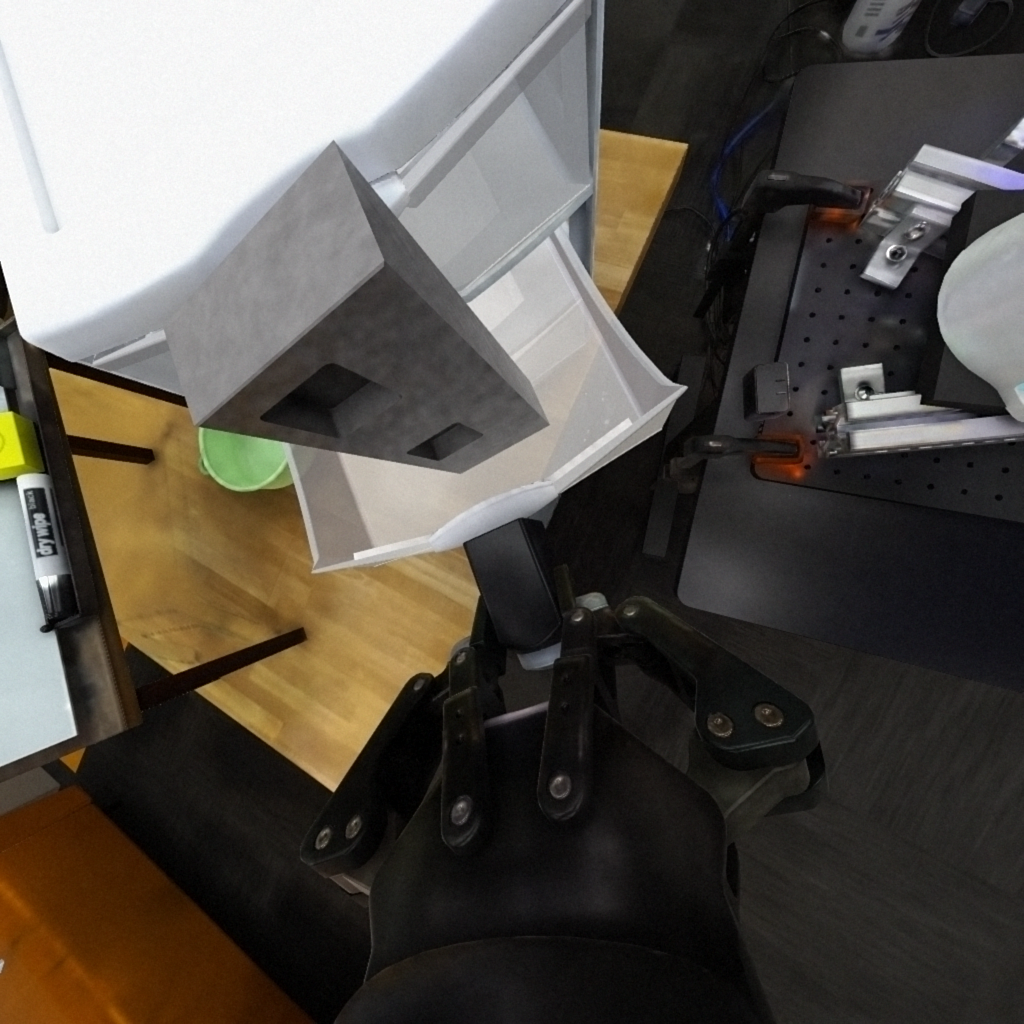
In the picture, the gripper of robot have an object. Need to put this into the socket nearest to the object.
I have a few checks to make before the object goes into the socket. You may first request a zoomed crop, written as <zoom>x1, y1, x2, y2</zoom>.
<zoom>160, 300, 650, 790</zoom>
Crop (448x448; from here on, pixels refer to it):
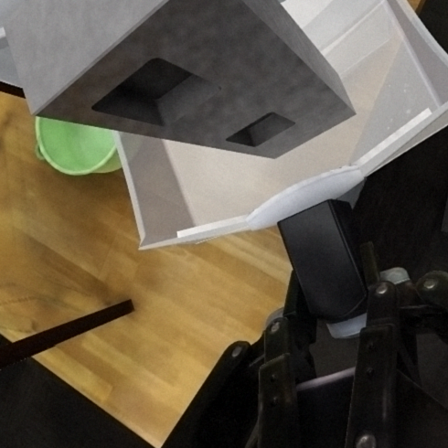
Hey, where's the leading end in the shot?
[314, 211]
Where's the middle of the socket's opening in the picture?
[262, 131]
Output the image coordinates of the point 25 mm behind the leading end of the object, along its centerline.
[329, 252]
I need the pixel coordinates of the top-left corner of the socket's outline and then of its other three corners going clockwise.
[223, 140], [271, 111], [296, 123], [255, 147]
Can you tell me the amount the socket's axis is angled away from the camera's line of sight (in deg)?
69
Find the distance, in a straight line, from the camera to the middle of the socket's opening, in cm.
20.7 cm
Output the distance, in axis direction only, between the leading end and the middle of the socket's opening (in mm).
62.4
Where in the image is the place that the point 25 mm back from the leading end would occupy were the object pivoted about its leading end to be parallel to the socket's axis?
[331, 251]
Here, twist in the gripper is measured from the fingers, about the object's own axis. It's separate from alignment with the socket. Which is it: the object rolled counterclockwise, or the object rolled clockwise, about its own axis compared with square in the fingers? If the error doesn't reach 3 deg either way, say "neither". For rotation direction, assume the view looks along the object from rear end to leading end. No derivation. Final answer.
Counterclockwise
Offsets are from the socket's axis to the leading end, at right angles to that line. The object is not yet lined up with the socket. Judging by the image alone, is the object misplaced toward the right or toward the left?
Toward the right
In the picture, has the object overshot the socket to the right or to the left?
It has overshot to the right.
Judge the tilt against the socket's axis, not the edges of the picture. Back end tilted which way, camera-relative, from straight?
Toward the camera.
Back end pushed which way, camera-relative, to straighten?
Away from the camera.
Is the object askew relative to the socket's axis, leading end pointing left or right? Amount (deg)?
3 deg right
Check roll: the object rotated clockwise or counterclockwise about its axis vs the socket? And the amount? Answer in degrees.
0 deg
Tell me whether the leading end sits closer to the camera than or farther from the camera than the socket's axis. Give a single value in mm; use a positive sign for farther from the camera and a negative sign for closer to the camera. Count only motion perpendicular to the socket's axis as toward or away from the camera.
-13.1
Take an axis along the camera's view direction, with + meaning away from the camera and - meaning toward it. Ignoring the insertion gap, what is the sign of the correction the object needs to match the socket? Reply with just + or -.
+
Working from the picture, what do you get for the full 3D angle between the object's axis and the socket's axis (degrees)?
6
